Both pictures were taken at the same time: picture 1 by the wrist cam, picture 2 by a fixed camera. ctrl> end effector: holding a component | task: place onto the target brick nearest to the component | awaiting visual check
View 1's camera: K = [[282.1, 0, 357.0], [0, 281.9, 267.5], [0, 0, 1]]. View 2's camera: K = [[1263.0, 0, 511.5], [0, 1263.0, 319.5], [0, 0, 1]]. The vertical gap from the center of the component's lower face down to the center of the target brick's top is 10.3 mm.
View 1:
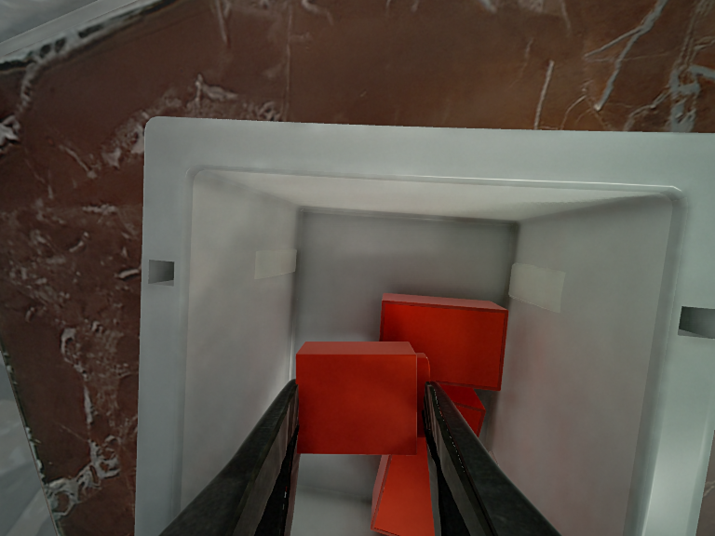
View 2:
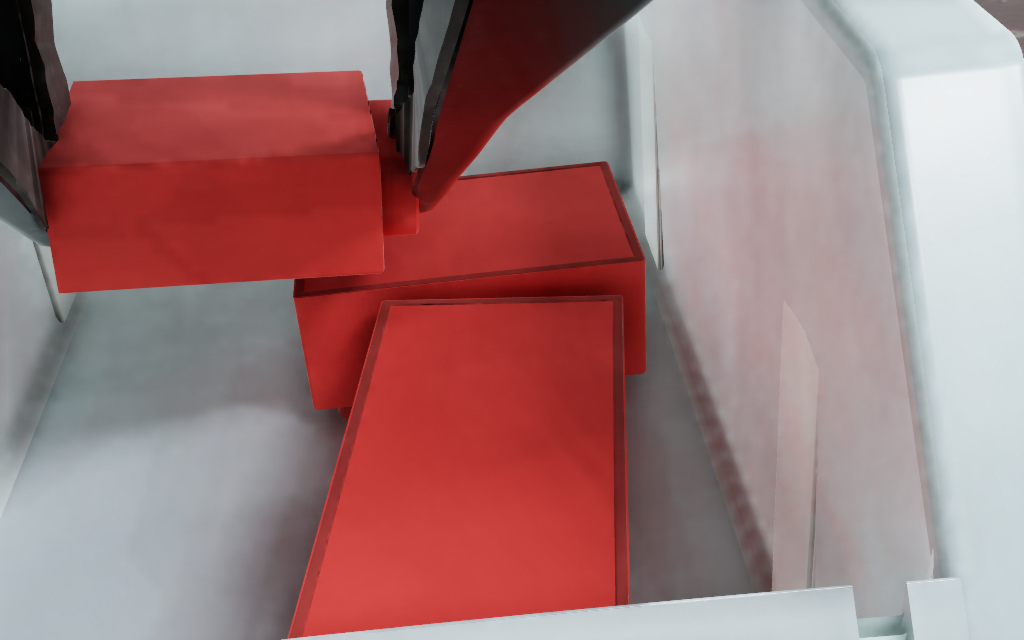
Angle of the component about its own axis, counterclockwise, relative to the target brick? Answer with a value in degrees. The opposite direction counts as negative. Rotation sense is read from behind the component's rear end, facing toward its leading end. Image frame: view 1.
4

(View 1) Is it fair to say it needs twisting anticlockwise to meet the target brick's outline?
No

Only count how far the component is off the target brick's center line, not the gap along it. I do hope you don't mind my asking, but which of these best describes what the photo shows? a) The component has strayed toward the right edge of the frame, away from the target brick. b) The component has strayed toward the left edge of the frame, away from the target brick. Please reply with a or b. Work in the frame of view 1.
b

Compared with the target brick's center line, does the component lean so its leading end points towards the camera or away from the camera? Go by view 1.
Away

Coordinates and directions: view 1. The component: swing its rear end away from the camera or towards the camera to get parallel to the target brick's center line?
Away

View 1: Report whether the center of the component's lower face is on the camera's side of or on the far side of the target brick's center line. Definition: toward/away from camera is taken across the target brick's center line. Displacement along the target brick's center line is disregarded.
Far side

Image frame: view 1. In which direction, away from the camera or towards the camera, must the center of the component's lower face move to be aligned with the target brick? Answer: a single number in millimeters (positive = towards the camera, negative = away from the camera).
9.1

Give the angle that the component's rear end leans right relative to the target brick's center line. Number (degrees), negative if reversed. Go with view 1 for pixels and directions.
5

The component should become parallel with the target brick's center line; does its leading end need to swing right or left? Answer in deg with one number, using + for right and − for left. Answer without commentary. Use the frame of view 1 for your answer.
5

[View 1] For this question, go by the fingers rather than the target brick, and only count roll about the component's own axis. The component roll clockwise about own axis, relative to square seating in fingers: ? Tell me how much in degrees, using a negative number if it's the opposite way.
1
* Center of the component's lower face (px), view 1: (357,383)
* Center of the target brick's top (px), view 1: (440,345)
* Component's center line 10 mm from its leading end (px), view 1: (356,396)
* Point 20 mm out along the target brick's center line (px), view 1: (451,366)
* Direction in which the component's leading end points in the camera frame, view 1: [0.03, -0.01, 1.00]
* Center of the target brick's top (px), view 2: (462,223)
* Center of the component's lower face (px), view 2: (228,229)
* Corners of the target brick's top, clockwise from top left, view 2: (300,191), (608,159), (648,260), (291,299)
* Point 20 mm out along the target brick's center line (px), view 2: (450,94)
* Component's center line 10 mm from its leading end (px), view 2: (220,158)
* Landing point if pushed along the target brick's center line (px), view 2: (242,296)
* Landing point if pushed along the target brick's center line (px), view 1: (360,371)
